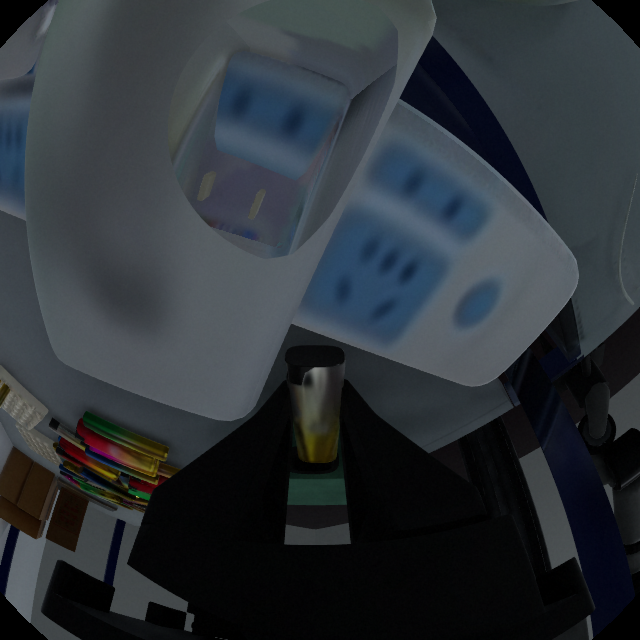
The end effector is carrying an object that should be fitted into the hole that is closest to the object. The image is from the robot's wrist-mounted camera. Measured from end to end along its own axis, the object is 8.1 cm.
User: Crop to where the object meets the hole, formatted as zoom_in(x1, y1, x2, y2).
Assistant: zoom_in(250, 350, 400, 500)
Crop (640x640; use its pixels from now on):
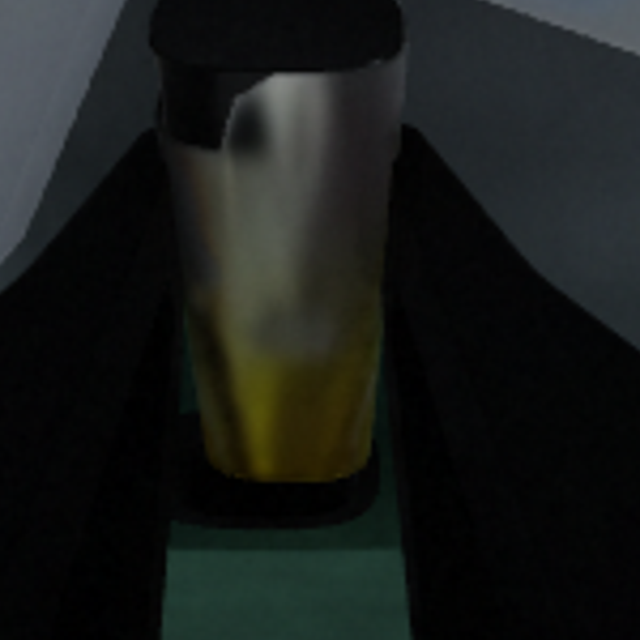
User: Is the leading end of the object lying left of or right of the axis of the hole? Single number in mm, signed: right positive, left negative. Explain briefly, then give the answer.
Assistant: Leading end at (288, 450), hole at (260, 468)
Gap along the axis ≈ 2.5 mm
Pushed straight in, it lands at (288, 458)
Its miss has a component of 29.4 px right
Scale that way ≈ 7.65 px/mm
Offset = 29.4 / 7.65 = 3.8 mm
So: +3.8
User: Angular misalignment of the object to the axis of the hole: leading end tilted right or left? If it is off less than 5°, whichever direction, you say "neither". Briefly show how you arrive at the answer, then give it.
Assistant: Leading end at (288, 450)
50 mm back along its center line: (282, 239)
If it were straight, that would be at (272, 236)
The difference has a component of 9.5 px right
At about 10.28 px/mm, that's 9.5 / 10.28 = 0.9 mm
Its rear end leans asin(0.9 / 50) = 1° that way, so its leading end points left
So: neither
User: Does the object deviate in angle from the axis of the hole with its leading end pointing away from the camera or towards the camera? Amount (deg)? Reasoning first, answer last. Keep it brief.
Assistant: If it were straight, the object would be seen about 25° from end-on
It's seen about 24° from end-on
Its rear end leans 25 - 24 = 1° towards the camera, so its leading end points away from the camera
So: Away, 1°
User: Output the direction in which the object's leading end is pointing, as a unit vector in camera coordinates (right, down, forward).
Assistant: [0.01, 0.78, 0.62]
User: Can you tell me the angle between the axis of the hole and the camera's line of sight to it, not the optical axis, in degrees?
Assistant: 24°
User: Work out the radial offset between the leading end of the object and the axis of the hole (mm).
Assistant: 4.0 mm
